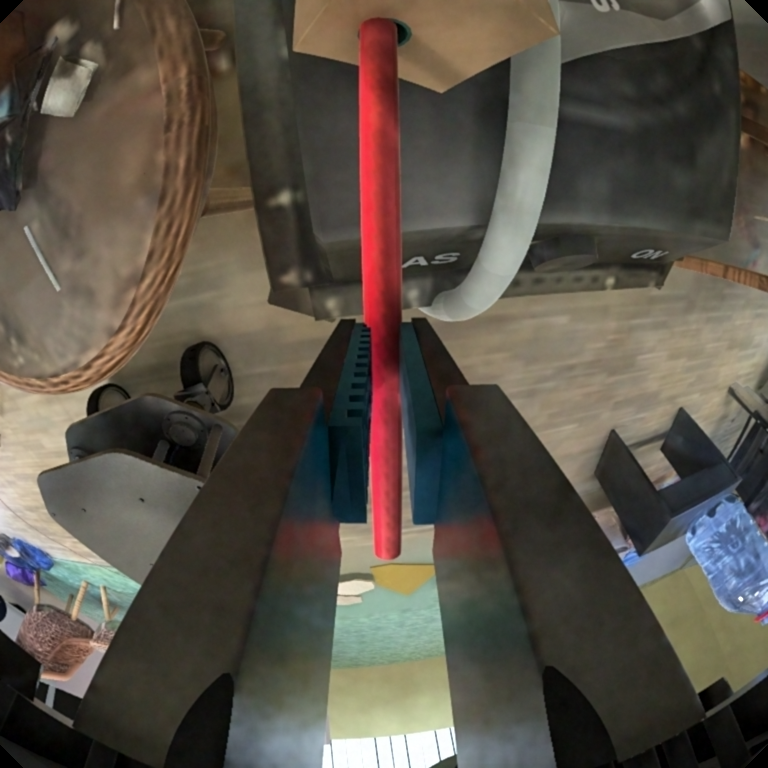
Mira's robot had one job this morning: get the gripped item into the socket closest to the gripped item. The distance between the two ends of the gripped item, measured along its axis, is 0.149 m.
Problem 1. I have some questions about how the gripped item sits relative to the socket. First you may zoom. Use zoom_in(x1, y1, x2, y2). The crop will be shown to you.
zoom_in(330, 0, 460, 130)
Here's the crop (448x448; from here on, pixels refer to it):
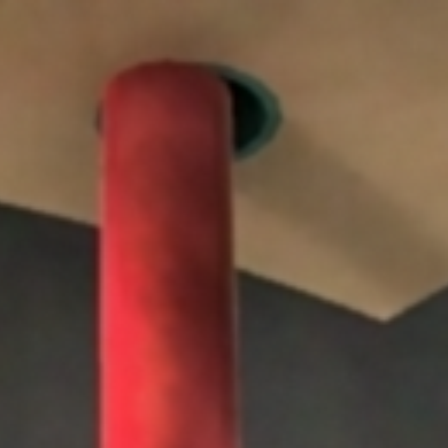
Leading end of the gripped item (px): [166, 97]
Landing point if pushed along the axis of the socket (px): [166, 93]
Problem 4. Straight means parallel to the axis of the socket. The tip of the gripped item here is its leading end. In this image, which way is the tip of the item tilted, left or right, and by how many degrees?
Right, 2 degrees
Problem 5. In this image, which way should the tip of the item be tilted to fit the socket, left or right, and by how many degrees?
Left, 2 degrees
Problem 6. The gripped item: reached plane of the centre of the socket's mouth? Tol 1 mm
Yes
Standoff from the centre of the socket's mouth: 0.5 mm
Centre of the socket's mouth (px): [188, 118]
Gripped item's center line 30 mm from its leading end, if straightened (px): [187, 381]
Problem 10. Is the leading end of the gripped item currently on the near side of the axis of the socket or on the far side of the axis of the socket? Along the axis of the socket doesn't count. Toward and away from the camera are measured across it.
Near side
